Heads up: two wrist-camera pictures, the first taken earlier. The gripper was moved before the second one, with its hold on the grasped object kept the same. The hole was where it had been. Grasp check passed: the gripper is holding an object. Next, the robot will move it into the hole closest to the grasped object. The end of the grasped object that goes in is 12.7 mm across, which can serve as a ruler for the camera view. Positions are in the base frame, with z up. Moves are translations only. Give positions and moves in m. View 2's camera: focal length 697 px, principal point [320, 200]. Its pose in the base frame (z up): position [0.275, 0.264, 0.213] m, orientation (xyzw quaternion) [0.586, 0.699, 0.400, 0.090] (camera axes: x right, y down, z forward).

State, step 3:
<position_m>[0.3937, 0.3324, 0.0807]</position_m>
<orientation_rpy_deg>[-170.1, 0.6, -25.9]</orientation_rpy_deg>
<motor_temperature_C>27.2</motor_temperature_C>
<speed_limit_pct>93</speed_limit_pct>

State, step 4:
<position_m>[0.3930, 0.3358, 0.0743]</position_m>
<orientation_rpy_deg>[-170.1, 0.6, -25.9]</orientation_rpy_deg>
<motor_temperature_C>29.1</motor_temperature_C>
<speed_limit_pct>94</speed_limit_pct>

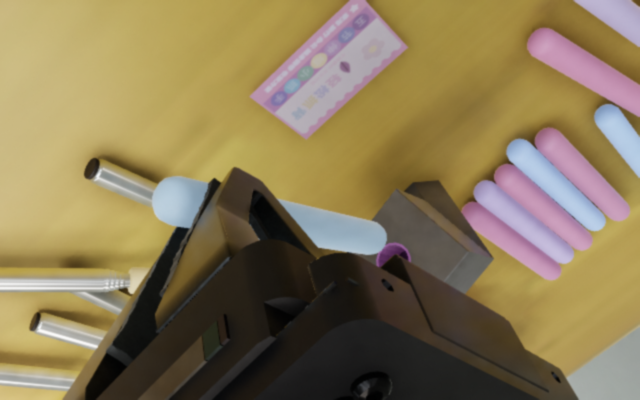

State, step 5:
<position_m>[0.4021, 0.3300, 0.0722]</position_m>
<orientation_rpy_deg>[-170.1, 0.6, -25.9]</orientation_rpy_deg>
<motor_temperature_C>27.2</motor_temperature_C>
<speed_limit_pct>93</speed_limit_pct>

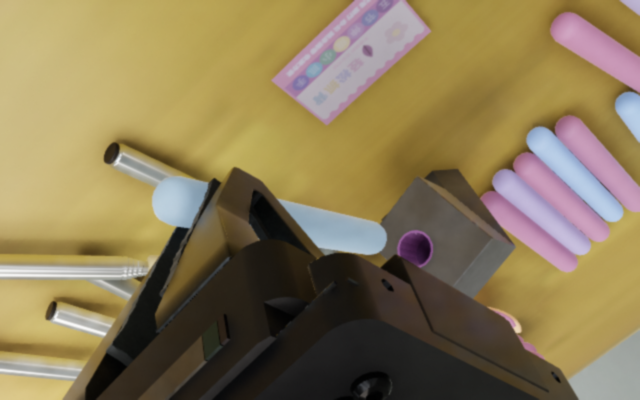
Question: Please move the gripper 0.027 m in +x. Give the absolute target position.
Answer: [0.4291, 0.3300, 0.0722]

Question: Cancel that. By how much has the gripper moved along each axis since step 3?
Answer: [0.0084, -0.0024, -0.0085]

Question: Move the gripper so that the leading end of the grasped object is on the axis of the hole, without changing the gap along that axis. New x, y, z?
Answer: [0.4011, 0.3312, 0.0741]
